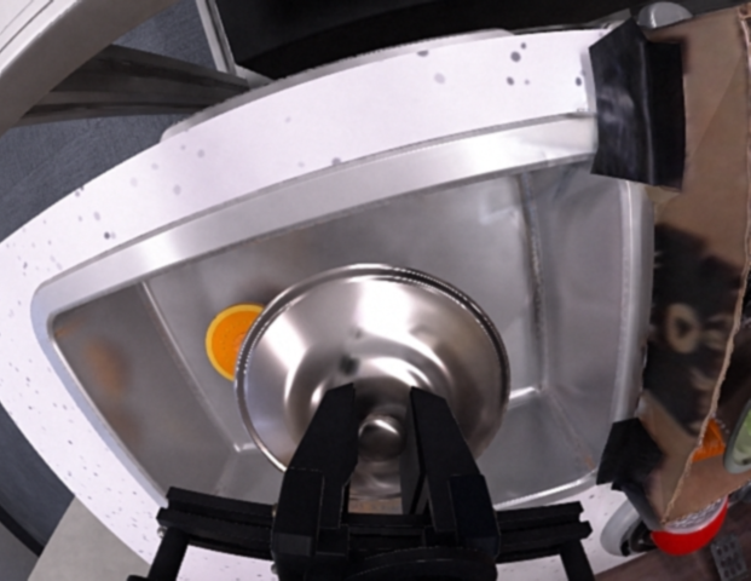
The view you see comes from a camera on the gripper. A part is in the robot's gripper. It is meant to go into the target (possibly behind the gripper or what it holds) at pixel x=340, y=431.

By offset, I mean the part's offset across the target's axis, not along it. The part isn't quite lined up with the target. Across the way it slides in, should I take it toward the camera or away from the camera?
away
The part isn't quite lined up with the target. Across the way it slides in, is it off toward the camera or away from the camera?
toward
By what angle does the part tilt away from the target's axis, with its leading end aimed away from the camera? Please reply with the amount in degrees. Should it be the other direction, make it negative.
9
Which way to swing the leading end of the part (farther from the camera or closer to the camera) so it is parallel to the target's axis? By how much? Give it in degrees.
closer, 9°
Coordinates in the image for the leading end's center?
[372, 400]
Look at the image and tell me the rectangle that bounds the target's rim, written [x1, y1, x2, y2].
[37, 149, 623, 538]
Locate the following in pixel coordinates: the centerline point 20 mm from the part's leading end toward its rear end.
[373, 439]
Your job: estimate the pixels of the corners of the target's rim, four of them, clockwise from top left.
[37, 318], [623, 149], [602, 475], [203, 538]
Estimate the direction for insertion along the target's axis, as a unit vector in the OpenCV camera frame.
[0.02, -0.41, 0.91]
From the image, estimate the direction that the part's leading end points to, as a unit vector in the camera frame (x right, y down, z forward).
[0.01, -0.27, 0.96]
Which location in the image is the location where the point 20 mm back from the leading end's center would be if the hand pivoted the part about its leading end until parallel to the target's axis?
[372, 447]
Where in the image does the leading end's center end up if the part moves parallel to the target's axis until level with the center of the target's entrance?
[372, 383]
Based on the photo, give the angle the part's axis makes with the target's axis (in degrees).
9°
